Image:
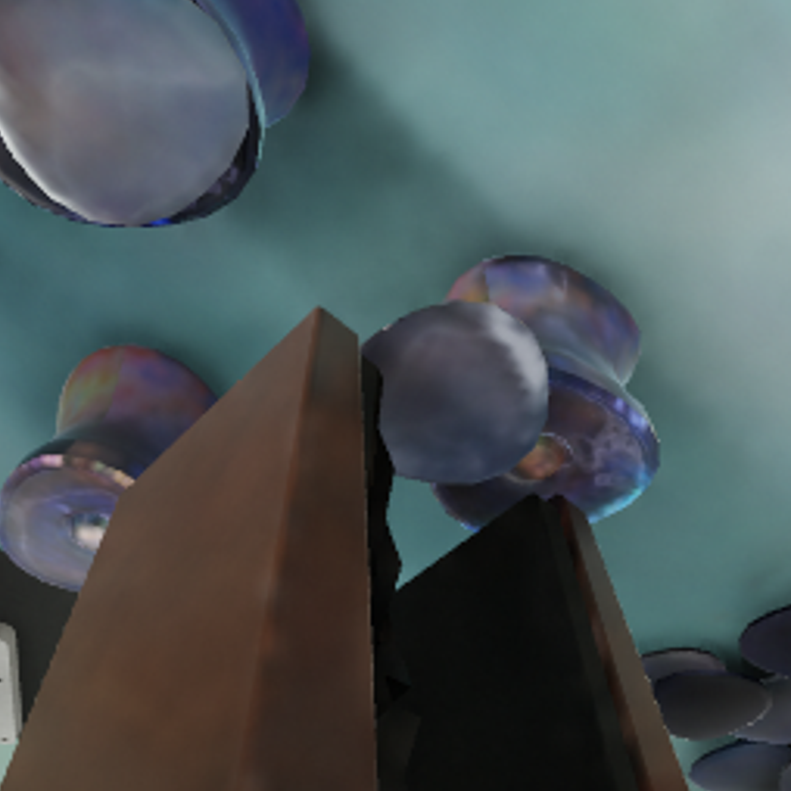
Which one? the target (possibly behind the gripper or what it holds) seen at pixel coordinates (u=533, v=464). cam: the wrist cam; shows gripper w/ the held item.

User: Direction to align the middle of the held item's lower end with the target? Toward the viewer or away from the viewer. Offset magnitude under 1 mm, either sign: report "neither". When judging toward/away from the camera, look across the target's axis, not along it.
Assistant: away

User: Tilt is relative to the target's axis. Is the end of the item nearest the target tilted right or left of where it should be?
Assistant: left

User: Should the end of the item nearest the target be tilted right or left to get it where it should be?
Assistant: right

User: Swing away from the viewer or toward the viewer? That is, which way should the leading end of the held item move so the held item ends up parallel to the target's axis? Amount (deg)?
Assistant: 0.8 degrees toward
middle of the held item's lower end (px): (442, 397)
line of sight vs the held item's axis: 38.0 degrees
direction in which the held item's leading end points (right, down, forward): [-0.08, -0.64, 0.77]
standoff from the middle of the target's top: 0.3 cm
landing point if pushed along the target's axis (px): (443, 379)
